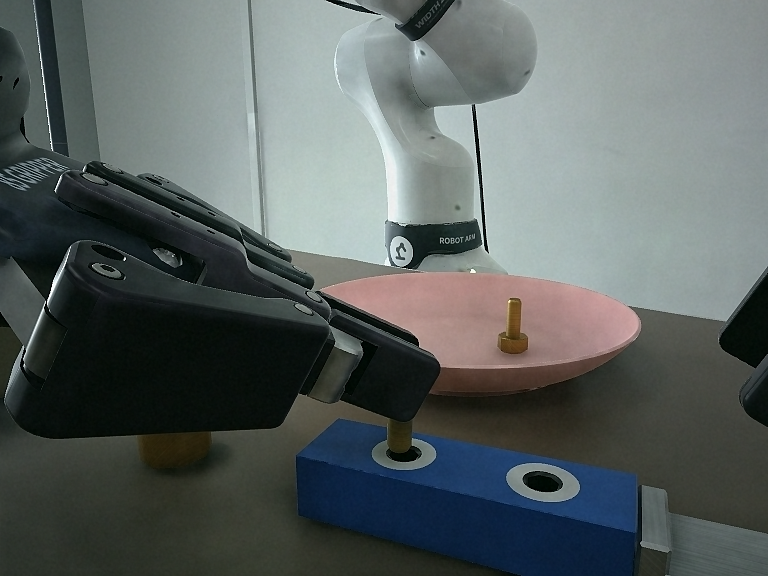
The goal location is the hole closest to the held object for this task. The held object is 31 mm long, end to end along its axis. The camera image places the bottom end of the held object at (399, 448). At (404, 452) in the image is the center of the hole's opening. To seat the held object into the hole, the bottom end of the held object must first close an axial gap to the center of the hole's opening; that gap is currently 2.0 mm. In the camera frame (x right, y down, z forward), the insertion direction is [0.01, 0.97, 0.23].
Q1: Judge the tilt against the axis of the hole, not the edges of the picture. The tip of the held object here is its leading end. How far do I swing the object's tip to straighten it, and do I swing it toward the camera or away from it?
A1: 4°, toward the camera
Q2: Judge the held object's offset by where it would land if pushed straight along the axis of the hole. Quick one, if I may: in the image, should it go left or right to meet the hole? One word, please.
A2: right
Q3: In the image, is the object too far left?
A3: Yes
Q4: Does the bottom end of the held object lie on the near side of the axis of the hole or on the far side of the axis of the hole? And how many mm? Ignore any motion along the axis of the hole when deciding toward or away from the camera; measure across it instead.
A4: Near side, 0.8 mm
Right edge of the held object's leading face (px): (410, 448)
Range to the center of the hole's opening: 19.7 cm
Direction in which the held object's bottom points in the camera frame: [-0.03, 0.96, 0.29]
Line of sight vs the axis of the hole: 61 degrees
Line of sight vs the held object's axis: 58 degrees
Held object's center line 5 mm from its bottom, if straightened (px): (398, 434)
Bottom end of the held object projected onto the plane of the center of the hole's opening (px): (399, 454)
